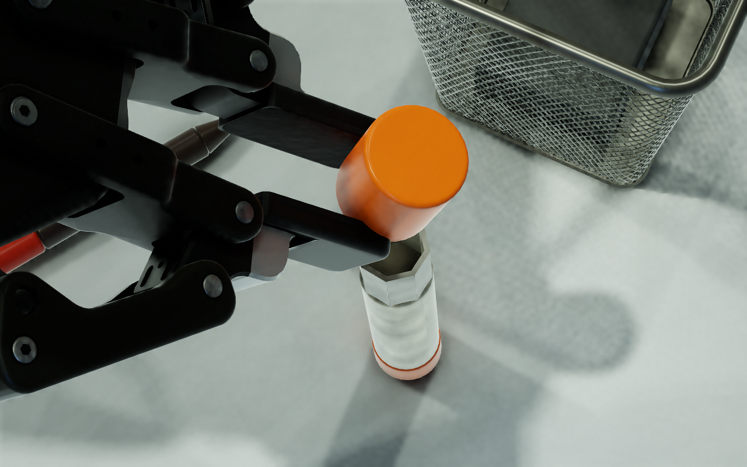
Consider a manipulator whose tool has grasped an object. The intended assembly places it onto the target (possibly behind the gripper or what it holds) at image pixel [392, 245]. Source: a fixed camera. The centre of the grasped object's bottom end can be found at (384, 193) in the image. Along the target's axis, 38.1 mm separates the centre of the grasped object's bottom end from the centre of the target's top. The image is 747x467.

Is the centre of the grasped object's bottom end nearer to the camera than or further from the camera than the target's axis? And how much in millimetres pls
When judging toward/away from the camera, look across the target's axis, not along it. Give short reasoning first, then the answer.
Lower end at (384, 193), target at (392, 245)
Gap along the axis ≈ 38.1 mm
Pushed straight on, it lands at (391, 246)
Its miss has a component of 0.3 px nearer to the camera
Scale that way ≈ 3.74 px/mm
Offset = 0.3 / 3.74 = 0.1 mm
Final answer: Nearer, 0.1 mm
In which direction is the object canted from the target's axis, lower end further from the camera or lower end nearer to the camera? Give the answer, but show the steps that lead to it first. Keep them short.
Lower end at (384, 193)
20 mm back along its center line: (409, 164)
If it were straight, that would be at (380, 161)
The difference has a component of 4.5 px nearer to the camera
At about 4.16 px/mm, that's 4.5 / 4.16 = 1.1 mm
Its back end leans asin(1.1 / 20) = 3° that way, so its lower end points further from the camera
Final answer: Further
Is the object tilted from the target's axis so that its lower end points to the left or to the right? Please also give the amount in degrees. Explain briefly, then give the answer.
Lower end at (384, 193)
20 mm back along its center line: (409, 164)
If it were straight, that would be at (380, 161)
The difference has a component of 28.1 px to the right
At about 4.47 px/mm, that's 28.1 / 4.47 = 6.3 mm
Its back end leans asin(6.3 / 20) = 18° that way, so its lower end points to the left
Final answer: Left, 18 degrees
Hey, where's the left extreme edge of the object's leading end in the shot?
(334, 194)
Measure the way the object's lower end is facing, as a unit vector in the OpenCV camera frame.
[-0.27, 0.30, 0.91]
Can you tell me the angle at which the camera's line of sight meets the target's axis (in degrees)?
19 degrees
